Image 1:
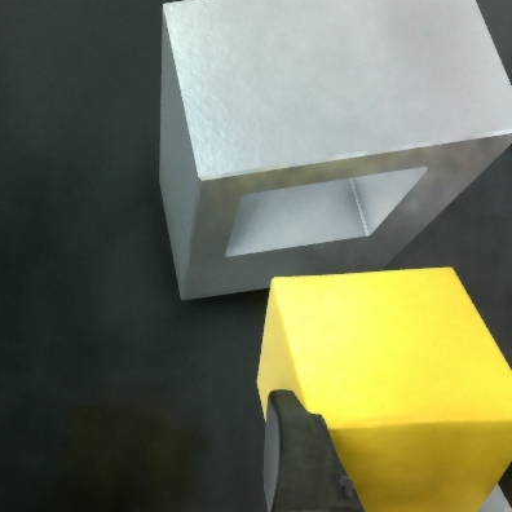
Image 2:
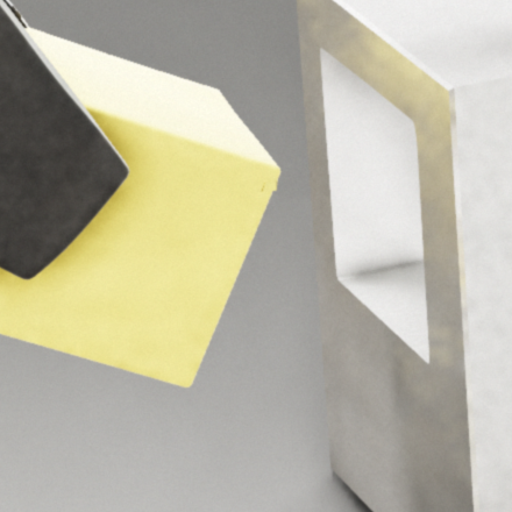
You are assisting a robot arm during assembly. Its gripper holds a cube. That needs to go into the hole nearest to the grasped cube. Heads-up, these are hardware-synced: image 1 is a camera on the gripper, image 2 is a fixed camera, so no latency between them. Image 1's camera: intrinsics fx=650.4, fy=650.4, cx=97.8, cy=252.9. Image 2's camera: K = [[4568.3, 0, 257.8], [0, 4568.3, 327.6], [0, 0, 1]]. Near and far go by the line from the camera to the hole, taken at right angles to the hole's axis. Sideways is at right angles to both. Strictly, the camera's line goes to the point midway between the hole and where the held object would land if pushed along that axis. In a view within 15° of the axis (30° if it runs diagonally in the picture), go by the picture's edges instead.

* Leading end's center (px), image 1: [345, 328]
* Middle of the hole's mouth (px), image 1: [314, 217]
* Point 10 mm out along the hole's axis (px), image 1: [325, 258]
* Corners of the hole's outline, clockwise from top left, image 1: [242, 194], [431, 165], [371, 235], [223, 257]
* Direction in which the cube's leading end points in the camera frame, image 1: [0.00, -0.68, 0.73]
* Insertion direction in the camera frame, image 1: [-0.13, -0.93, 0.35]
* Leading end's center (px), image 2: [207, 237]
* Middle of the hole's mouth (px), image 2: [374, 203]
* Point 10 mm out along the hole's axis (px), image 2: [310, 216]
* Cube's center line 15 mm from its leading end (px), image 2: [113, 208]
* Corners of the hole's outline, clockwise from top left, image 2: [319, 44], [415, 122], [430, 366], [336, 278]
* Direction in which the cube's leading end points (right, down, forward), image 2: [0.89, 0.27, 0.37]
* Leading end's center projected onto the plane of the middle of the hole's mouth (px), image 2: [375, 203]
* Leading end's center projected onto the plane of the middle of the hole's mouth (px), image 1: [315, 216]

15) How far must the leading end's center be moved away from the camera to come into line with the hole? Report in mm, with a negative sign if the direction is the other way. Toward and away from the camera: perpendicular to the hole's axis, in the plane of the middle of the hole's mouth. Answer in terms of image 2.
+0.2

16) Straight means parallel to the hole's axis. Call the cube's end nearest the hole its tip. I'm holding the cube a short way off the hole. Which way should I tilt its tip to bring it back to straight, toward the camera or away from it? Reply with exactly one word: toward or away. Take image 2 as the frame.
toward

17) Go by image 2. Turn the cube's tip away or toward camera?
toward

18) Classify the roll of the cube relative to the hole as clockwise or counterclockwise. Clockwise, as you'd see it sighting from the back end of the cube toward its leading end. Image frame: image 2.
Clockwise

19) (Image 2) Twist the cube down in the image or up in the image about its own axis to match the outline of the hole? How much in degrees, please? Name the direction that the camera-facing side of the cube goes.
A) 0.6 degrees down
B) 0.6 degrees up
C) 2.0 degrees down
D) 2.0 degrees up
D

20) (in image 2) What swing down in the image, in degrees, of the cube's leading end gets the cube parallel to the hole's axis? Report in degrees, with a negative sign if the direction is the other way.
-26.6

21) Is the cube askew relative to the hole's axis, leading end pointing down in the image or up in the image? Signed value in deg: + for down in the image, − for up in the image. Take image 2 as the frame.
+26.6

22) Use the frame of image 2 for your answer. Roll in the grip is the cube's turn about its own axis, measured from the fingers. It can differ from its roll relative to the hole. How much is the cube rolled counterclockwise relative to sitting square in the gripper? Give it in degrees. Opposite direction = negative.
+0.8
